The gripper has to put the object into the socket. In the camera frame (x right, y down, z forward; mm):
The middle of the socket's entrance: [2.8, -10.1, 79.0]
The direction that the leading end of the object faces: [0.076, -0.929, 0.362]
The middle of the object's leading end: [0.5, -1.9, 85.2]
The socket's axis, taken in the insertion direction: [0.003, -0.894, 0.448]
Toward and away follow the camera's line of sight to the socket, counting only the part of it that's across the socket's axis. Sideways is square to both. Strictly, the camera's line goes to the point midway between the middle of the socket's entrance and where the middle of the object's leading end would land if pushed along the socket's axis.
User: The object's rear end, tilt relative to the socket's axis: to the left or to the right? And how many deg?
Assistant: 4 deg left
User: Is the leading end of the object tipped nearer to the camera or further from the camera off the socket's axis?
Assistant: nearer
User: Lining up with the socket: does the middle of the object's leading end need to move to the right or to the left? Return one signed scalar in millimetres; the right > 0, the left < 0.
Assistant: 2
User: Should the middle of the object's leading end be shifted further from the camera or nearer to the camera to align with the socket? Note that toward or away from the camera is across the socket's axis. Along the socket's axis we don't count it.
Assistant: nearer
